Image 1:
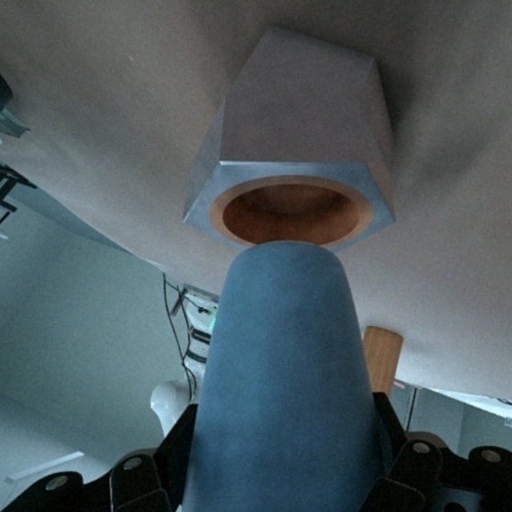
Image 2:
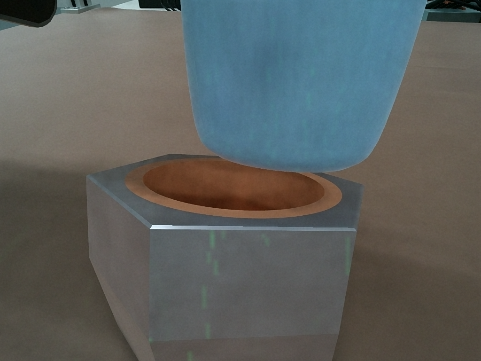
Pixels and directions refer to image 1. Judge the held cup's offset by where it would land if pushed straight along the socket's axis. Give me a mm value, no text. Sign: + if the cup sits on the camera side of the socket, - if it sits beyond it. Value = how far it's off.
-17.4
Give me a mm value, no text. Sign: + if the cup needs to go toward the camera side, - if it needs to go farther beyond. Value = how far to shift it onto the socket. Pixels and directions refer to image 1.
17.4
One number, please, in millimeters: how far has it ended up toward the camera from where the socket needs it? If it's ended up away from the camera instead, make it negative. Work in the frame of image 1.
-17.4 mm
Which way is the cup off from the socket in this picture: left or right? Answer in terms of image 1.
left
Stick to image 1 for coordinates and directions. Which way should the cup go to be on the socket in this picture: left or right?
right
